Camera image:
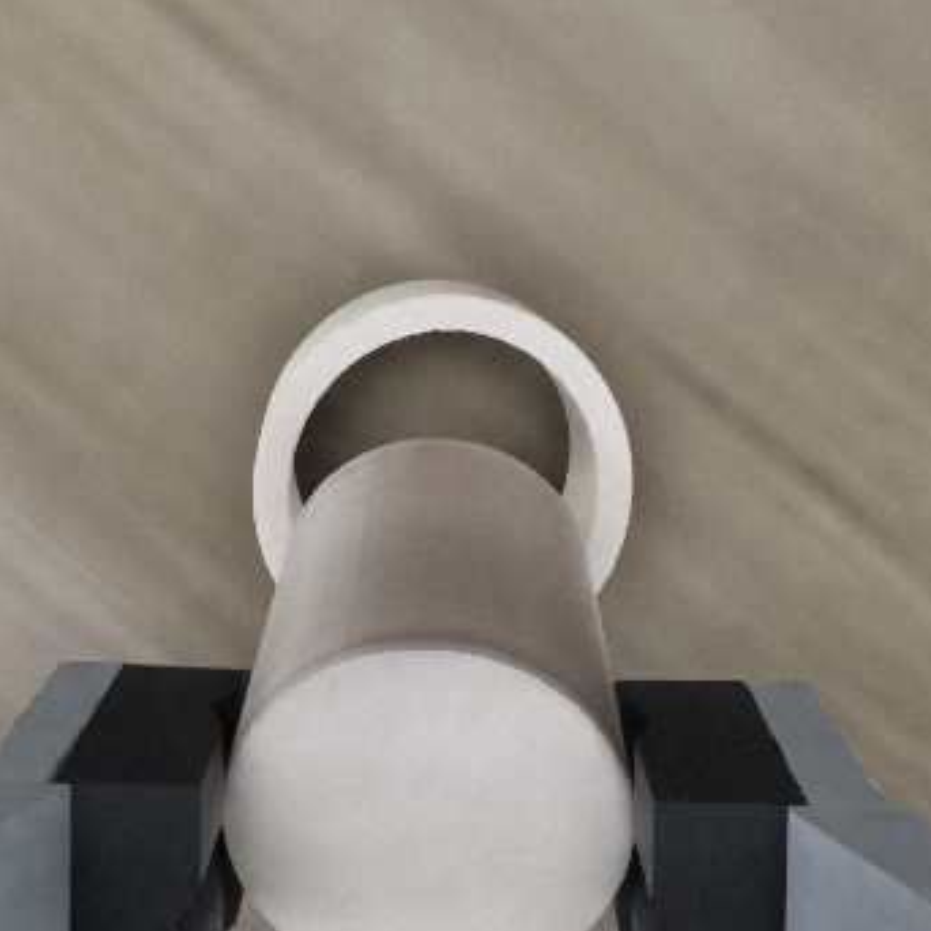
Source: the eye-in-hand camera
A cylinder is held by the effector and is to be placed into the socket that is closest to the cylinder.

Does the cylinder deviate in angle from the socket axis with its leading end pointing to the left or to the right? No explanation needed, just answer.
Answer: Right
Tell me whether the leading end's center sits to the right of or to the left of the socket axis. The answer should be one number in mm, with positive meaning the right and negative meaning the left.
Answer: -3.3
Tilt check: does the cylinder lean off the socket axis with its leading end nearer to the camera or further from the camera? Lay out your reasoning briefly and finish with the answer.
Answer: Leading end at [437, 571]
20 mm back along its center line: [430, 730]
If it were straight, that would be at [463, 672]
The difference has a component of 48.5 px further from the camera
At about 12.77 px/mm, that's 48.5 / 12.77 = 3.8 mm
Its tail end leans asin(3.8 / 20) = 11° that way, so its leading end points nearer to the camera
Answer: Nearer
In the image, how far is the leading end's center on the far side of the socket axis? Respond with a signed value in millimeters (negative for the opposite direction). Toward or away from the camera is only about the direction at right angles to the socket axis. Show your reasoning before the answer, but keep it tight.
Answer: Leading end at [437, 571], socket at [446, 488]
Gap along the axis ≈ 8.1 mm
Pushed straight in, it lands at [429, 541]
Its miss has a component of 44.3 px further from the camera
Scale that way ≈ 9.52 px/mm
Offset = 44.3 / 9.52 = 4.7 mm
Answer: 4.7
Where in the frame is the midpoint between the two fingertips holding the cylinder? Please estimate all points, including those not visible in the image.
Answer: [431, 749]
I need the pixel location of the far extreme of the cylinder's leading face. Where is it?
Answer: [481, 695]
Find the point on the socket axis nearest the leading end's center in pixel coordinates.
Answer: [455, 514]
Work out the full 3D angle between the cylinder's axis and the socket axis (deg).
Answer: 16
